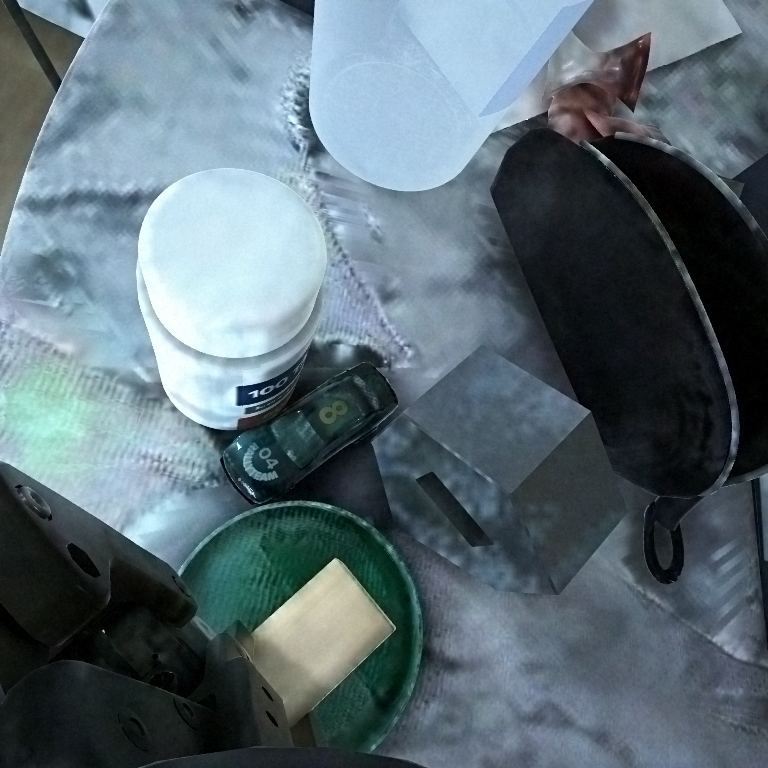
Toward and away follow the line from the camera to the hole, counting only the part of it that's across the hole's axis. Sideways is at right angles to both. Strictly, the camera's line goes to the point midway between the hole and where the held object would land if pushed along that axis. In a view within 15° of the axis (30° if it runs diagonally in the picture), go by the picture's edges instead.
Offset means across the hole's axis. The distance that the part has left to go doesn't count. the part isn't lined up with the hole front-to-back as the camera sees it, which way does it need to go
forward, toward the camera

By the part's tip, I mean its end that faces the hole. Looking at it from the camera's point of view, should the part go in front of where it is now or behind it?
front

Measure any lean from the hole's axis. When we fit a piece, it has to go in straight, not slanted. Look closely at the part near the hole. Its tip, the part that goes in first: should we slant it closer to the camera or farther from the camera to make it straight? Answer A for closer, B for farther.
B

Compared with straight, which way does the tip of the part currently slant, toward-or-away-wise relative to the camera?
Toward the camera

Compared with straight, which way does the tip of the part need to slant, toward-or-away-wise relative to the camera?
Away from the camera
